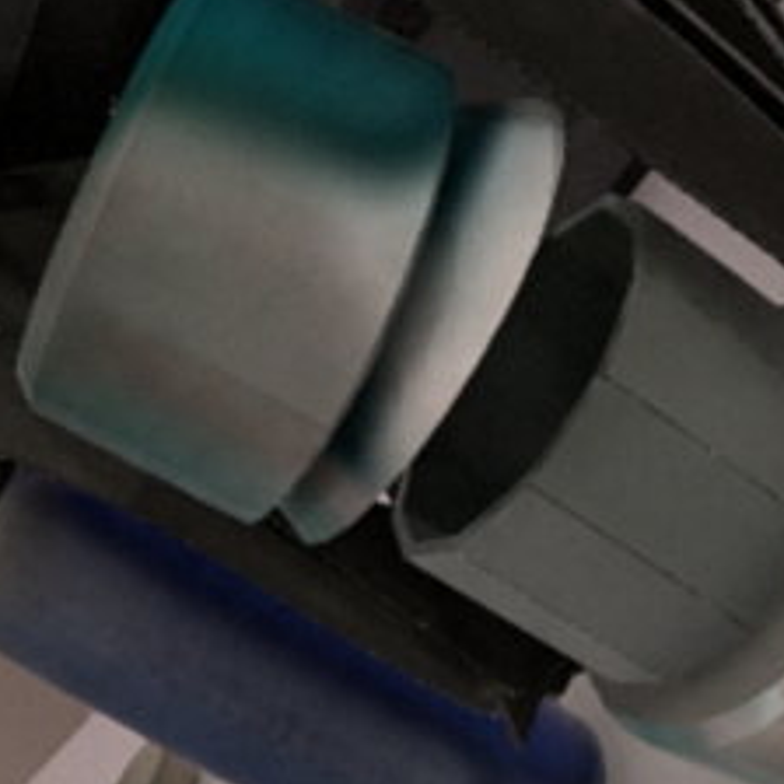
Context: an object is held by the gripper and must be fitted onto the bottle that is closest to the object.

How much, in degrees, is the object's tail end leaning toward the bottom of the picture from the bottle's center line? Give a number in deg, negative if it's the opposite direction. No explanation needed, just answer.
2
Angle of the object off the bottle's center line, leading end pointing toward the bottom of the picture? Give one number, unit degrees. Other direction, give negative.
-2
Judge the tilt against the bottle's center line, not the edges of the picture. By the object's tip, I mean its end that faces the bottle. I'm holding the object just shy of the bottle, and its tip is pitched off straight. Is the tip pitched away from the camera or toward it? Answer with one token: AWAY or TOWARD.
TOWARD
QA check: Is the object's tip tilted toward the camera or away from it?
The tip is tilted 3° toward the camera.
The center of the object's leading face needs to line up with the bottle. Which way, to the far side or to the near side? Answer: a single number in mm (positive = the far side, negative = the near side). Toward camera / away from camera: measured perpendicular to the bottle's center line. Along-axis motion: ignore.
-1
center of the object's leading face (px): (427, 308)
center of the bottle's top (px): (512, 372)
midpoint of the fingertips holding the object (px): (710, 514)
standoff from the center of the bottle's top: 8 mm
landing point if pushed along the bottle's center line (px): (513, 365)
